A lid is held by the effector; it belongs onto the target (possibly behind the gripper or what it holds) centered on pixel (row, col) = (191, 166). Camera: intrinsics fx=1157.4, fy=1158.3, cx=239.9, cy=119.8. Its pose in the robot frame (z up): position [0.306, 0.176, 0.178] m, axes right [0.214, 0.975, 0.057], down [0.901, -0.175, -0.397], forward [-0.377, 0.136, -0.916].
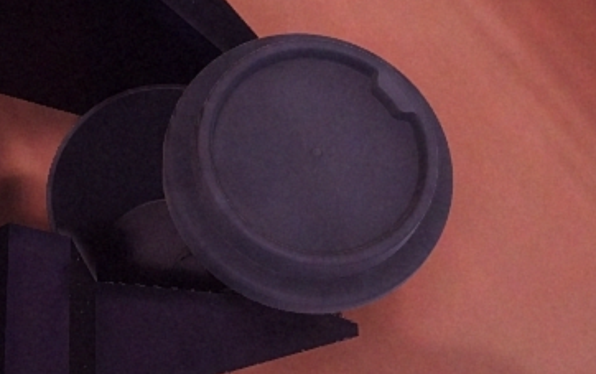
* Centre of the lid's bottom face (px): [306, 171]
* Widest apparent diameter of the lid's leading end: 292 px
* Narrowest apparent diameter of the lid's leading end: 264 px
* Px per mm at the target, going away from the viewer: 7.4
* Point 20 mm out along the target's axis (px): [166, 130]
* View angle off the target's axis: 19.9°
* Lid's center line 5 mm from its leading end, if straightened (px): [311, 156]
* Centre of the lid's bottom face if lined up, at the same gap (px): [166, 177]
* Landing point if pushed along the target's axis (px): [302, 185]
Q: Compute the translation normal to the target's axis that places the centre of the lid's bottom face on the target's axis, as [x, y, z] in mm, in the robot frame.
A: [-2.6, -17.4, 0.0]
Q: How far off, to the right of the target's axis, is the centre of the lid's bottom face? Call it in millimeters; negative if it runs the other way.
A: 17.2
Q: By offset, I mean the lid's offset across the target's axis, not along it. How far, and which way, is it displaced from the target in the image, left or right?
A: 17.2 mm right
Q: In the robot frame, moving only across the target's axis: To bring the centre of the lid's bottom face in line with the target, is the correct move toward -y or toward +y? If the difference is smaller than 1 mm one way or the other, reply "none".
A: -y
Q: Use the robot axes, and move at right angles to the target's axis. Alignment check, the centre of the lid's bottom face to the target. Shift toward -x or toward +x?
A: -x
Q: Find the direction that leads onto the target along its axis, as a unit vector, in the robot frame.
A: [0.00, 0.00, -1.00]
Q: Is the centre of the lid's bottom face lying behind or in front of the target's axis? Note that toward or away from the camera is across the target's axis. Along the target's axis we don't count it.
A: Behind
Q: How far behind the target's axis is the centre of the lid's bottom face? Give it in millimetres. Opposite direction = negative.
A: 3.7
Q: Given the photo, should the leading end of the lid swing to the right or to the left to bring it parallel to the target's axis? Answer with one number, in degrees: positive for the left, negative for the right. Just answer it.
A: -4.7
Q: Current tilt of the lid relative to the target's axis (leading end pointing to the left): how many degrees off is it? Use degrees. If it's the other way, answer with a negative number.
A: 4.7
